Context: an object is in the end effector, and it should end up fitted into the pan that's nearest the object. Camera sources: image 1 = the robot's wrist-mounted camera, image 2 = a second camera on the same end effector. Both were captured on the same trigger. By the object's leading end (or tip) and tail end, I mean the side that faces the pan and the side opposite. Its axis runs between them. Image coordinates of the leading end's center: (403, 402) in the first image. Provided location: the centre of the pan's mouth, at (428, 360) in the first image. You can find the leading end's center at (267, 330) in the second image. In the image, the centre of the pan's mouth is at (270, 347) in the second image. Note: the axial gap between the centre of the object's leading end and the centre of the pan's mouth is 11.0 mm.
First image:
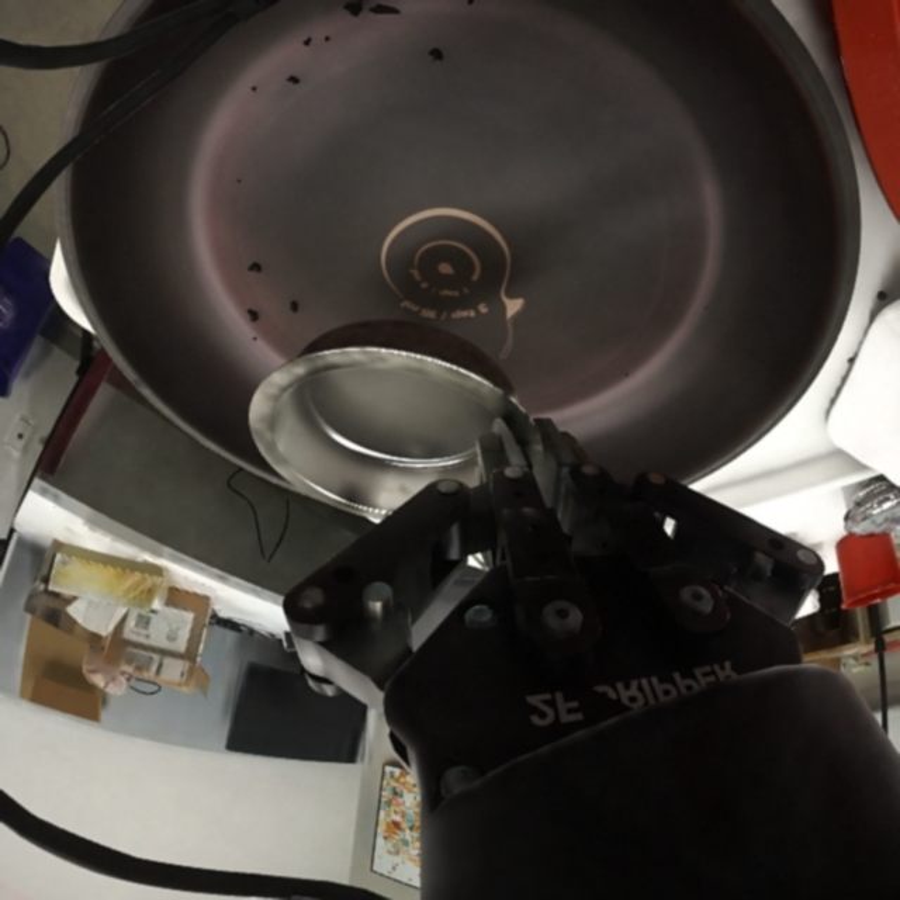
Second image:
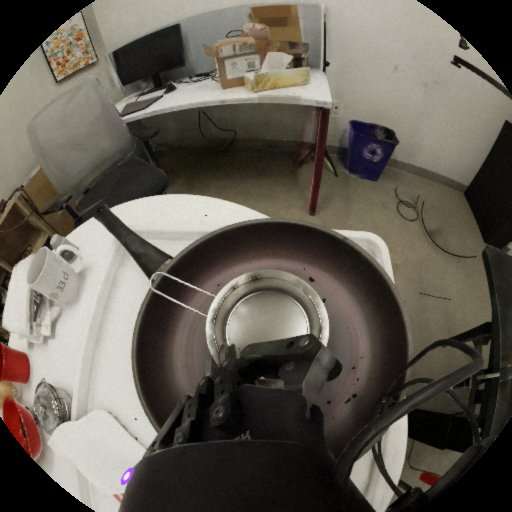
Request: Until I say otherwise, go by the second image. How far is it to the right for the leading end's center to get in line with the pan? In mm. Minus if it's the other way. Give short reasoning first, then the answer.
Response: Leading end at (267, 330), pan at (270, 347)
Gap along the axis ≈ 11.0 mm
Pushed straight in, it lands at (268, 332)
Its miss has a component of 1.8 px to the left
Scale that way ≈ 1.05 px/mm
Offset = 1.8 / 1.05 = 1.7 mm
=> 1.7

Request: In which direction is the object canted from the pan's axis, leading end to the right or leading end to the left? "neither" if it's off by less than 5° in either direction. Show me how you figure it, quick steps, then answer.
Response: Leading end at (267, 330)
20 mm back along its center line: (267, 327)
If it were straight, that would be at (266, 326)
The difference has a component of 0.8 px to the right
At about 1.22 px/mm, that's 0.8 / 1.22 = 0.7 mm
Its tail end leans asin(0.7 / 20) = 2° that way, so its leading end points to the left
=> neither

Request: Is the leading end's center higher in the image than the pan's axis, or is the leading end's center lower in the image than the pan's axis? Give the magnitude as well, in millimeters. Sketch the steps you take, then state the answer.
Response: Leading end at (267, 330), pan at (270, 347)
Gap along the axis ≈ 11.0 mm
Pushed straight in, it lands at (268, 332)
Its miss has a component of 14.7 px toward the top of the picture
Scale that way ≈ 1.01 px/mm
Offset = 14.7 / 1.01 = 14.6 mm
=> 14.6 mm higher

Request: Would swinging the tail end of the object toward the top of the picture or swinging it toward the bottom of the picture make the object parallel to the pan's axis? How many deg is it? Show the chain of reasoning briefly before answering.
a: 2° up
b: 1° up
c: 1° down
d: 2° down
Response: Leading end at (267, 330)
20 mm back along its center line: (267, 327)
If it were straight, that would be at (266, 326)
The difference has a component of 1.0 px toward the bottom of the picture
At about 1.18 px/mm, that's 1.0 / 1.18 = 0.8 mm
Its tail end leans asin(0.8 / 20) = 2° that way, so its leading end points toward the top of the picture
=> a
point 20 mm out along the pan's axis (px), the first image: (420, 404)
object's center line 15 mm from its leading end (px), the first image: (396, 434)
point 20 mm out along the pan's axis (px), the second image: (269, 345)
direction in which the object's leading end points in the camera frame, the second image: [0.06, 0.46, 0.89]
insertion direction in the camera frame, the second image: [0.09, 0.50, 0.86]
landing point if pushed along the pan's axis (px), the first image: (407, 379)

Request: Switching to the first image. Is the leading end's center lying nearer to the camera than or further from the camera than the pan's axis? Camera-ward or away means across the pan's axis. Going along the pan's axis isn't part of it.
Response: further
